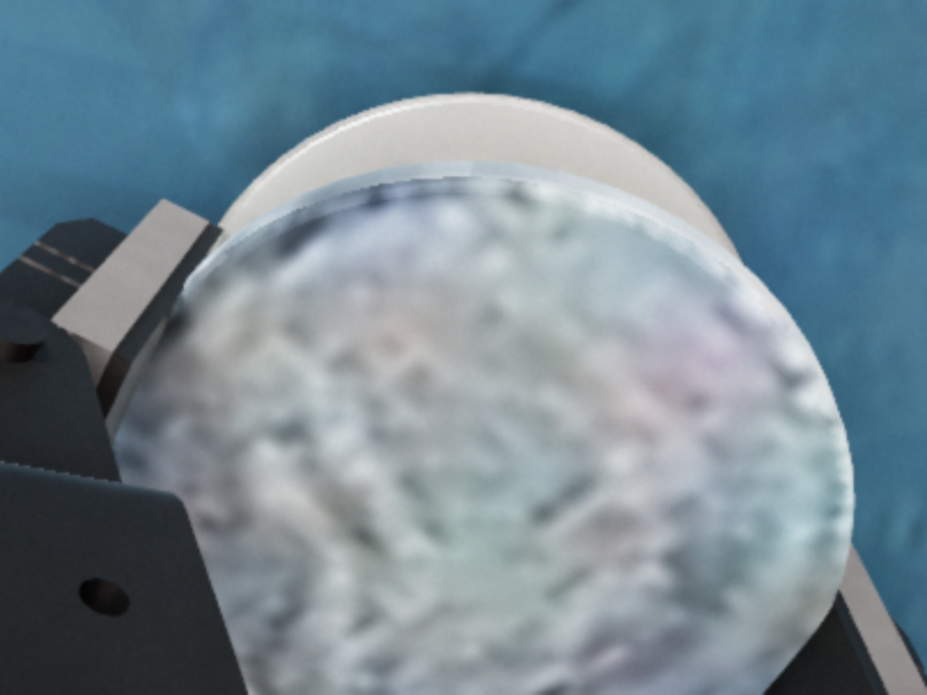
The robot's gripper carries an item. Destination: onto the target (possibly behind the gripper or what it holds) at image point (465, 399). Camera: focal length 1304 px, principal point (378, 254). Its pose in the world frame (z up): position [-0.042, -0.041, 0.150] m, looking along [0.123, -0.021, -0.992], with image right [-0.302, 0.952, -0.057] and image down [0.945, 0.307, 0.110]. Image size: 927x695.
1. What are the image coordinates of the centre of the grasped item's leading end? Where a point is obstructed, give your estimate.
(473, 491)
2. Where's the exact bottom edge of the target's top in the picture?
(463, 692)
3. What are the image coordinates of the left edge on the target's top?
(162, 395)
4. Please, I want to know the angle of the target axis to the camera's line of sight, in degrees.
13 deg
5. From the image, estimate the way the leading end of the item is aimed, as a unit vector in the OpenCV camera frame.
[0.13, -0.41, 0.90]
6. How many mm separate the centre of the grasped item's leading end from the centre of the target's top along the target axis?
Can't tell exactly from nearly end-on: about 1 to 15 mm. A side view would help.
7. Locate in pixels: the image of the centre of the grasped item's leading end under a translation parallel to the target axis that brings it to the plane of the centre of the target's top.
(471, 456)
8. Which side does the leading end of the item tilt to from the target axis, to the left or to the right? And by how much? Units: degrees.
Right, 5 deg
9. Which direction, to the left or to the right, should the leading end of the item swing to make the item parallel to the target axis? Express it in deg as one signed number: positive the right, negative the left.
-5
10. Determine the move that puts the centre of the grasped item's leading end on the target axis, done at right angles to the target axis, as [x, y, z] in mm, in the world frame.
[-5.4, -2.3, 0.0]
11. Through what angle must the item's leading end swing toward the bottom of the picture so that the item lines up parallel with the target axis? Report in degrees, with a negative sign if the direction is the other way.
18
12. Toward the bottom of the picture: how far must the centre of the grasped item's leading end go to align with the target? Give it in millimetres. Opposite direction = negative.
-5.8
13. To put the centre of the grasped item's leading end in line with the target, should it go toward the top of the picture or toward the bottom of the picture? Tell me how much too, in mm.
Up, 5.8 mm
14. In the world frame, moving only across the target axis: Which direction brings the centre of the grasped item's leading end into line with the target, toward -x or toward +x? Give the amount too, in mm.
-x, 5.4 mm
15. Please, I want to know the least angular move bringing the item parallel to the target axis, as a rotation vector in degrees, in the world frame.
[1, -19, 0]
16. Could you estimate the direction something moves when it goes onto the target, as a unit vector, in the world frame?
[0.00, 0.00, -1.00]
